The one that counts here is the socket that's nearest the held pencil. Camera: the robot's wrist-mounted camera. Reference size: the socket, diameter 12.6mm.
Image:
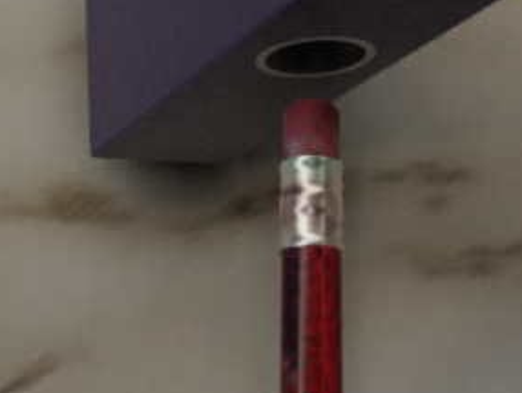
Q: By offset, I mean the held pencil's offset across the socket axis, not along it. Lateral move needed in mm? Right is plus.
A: 1.1 mm

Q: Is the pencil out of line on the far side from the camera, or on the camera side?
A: On the far side from the camera, 8.1 mm.

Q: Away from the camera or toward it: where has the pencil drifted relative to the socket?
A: Away from it

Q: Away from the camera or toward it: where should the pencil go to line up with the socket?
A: Toward it

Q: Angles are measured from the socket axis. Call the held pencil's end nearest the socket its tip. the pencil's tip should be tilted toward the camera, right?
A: yes

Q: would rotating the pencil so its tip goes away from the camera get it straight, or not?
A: no

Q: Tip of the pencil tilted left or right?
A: Right

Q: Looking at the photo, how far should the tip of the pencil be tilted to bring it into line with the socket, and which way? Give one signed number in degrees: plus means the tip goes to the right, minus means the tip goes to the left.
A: -5°
